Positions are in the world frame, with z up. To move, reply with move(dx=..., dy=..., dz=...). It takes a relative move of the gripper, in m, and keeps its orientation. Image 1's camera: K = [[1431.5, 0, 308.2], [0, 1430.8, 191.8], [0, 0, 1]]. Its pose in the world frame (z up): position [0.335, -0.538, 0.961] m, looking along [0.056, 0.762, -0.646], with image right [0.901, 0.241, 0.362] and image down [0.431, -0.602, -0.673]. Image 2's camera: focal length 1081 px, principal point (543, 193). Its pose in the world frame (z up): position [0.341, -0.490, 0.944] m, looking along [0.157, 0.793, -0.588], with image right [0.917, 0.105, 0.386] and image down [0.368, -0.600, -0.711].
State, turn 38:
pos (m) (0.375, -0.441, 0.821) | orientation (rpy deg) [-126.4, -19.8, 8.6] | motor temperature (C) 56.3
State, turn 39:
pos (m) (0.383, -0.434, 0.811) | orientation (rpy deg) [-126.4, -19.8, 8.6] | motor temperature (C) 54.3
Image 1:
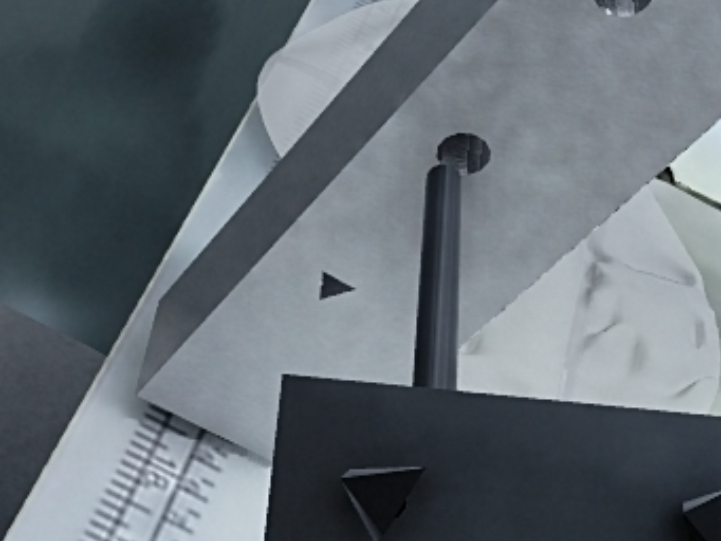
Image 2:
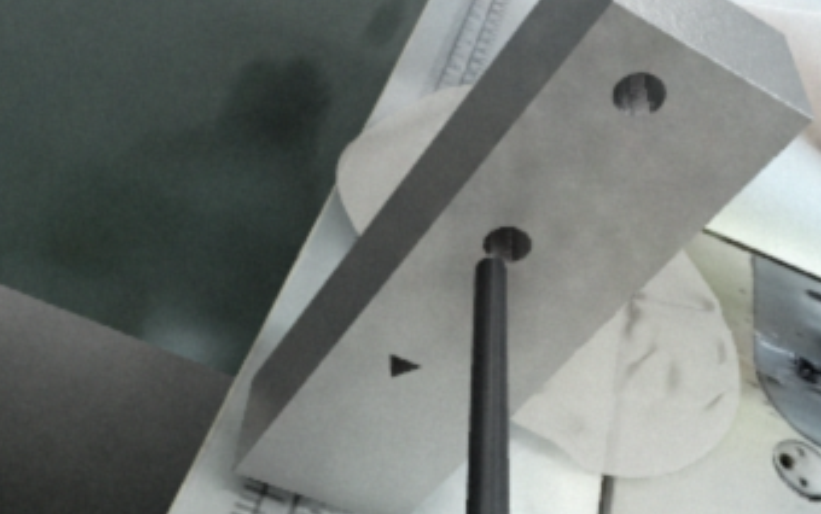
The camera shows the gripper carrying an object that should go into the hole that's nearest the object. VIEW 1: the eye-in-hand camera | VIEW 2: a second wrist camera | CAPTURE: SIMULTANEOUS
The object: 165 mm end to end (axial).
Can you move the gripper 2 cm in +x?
move(dx=0.020, dy=0.000, dz=0.000)
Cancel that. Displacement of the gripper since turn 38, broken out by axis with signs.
(0.008, 0.007, -0.010)
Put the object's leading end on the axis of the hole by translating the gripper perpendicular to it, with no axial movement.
move(dx=0.003, dy=0.000, dz=0.002)
